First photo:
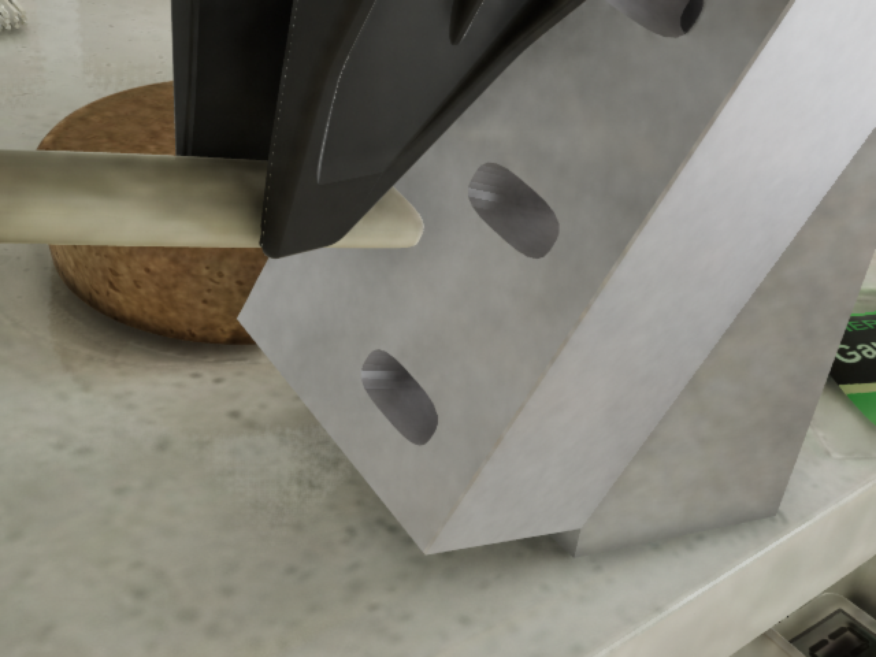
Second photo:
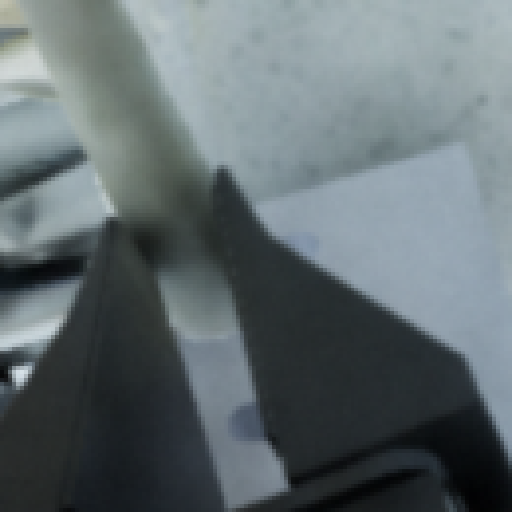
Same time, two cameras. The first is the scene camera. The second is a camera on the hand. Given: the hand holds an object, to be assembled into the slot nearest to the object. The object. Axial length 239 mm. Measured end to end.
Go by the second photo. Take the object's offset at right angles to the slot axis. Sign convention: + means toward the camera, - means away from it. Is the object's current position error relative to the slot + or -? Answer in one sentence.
The error is -.
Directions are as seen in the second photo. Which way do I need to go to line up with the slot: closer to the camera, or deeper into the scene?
Closer to the camera.
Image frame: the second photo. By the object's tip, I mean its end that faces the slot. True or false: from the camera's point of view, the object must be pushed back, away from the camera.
False
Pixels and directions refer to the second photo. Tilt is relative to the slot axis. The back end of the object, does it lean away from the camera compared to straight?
Yes
